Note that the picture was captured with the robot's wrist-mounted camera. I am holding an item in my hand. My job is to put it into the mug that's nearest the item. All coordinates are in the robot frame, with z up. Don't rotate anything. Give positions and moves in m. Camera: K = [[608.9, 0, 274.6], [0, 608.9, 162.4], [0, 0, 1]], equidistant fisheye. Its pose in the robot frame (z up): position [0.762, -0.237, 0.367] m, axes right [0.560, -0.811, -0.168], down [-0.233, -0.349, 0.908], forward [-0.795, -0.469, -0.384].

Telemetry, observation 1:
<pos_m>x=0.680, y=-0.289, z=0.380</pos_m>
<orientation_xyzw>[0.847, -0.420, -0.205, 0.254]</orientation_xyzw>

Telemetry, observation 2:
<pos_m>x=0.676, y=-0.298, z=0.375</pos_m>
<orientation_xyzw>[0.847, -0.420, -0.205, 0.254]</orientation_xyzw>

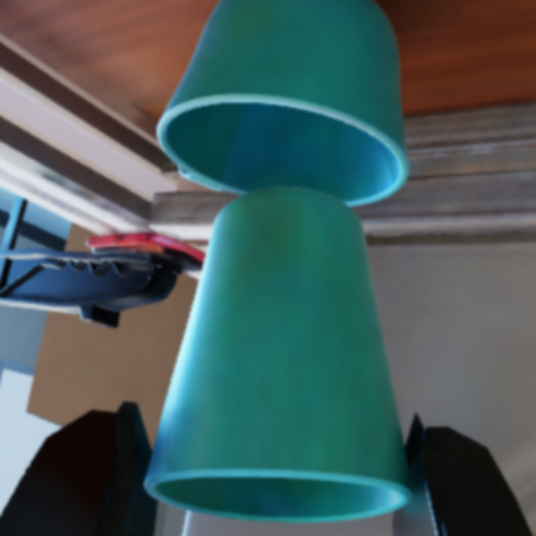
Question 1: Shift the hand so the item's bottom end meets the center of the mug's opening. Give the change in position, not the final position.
x=-0.012, y=-0.003, z=-0.019
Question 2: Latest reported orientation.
[0.847, -0.420, -0.205, 0.254]
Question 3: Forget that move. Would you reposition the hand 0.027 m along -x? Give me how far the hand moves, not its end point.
x=-0.027, y=0.000, z=0.000
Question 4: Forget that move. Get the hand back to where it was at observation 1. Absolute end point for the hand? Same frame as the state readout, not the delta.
x=0.680, y=-0.289, z=0.380
